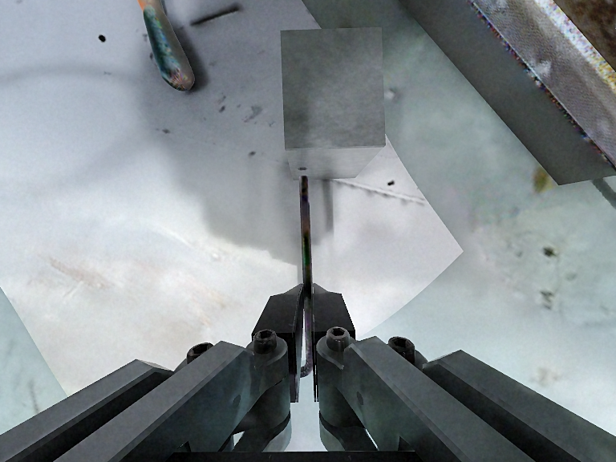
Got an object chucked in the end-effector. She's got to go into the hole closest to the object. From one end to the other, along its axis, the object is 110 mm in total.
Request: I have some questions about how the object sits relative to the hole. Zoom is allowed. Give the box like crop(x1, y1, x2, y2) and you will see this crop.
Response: crop(270, 150, 370, 250)
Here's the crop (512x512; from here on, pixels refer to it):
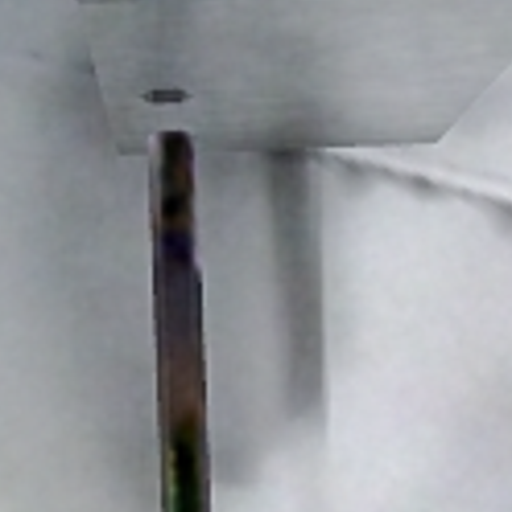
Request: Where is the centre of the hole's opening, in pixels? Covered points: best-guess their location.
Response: [166, 96]
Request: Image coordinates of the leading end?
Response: [171, 136]
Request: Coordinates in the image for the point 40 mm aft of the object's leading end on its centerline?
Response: [185, 492]
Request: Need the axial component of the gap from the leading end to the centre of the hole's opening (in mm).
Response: 4 mm
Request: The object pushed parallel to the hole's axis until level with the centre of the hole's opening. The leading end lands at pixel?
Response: [170, 100]
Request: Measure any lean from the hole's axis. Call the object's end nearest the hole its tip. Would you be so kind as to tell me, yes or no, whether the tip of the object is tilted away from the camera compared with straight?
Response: Yes
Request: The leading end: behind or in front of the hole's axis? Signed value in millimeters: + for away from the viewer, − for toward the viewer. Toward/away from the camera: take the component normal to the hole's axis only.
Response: 2
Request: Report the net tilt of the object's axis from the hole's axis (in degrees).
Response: 4.1 degrees
